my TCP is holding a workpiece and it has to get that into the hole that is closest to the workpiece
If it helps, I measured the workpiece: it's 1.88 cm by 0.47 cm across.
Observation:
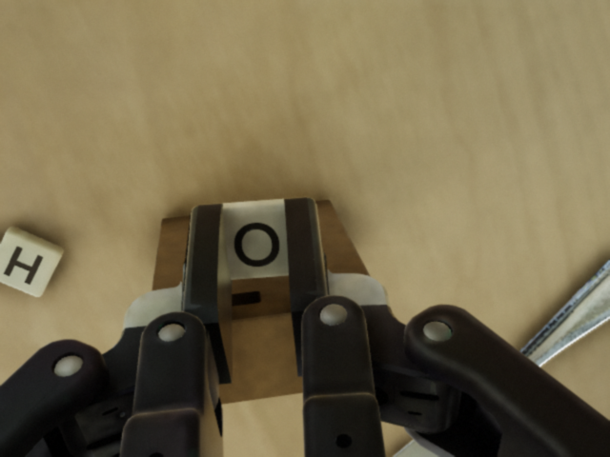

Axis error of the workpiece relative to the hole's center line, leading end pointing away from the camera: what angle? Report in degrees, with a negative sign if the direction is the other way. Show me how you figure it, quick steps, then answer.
If it were straight, the workpiece would be seen about 65° from end-on
It's seen about 66° from end-on
Its tail end leans 66 - 65 = 1° farther from the camera, so its leading end points closer to the camera
Answer: -1
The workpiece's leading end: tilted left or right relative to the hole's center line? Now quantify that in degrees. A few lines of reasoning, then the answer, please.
Leading end at (260, 274)
10 mm back along its center line: (256, 237)
If it were straight, that would be at (256, 237)
The difference has a component of 0.1 px right
At about 4.13 px/mm, that's 0.1 / 4.13 = 0.0 mm
Its tail end leans asin(0.0 / 10) = 0° that way
Answer: 0 deg
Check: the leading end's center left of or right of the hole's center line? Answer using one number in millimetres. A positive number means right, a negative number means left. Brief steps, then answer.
Leading end at (260, 274), hole at (220, 301)
Gap along the axis ≈ 7.0 mm
Pushed straight in, it lands at (262, 300)
Its miss has a component of 42.4 px right
Scale that way ≈ 3.99 px/mm
Offset = 42.4 / 3.99 = 10.6 mm
Answer: 10.6
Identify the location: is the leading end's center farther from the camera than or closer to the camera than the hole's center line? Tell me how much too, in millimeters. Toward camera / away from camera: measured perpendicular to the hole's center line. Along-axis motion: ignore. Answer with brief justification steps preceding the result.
Leading end at (260, 274), hole at (220, 301)
Gap along the axis ≈ 7.0 mm
Pushed straight in, it lands at (262, 300)
Its miss has a component of 3.8 px closer to the camera
Scale that way ≈ 1.82 px/mm
Offset = 3.8 / 1.82 = 2.1 mm
Answer: closer, 2.1 mm
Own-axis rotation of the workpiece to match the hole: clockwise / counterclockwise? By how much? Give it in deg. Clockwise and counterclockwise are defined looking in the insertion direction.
counterclockwise, 6 deg
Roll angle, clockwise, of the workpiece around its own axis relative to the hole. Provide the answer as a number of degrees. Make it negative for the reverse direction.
6
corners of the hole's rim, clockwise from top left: (179, 300), (259, 290), (261, 302), (178, 313)
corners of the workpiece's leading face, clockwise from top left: (223, 273), (297, 268), (297, 276), (221, 281)
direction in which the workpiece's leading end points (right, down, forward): [0.07, 0.93, 0.36]
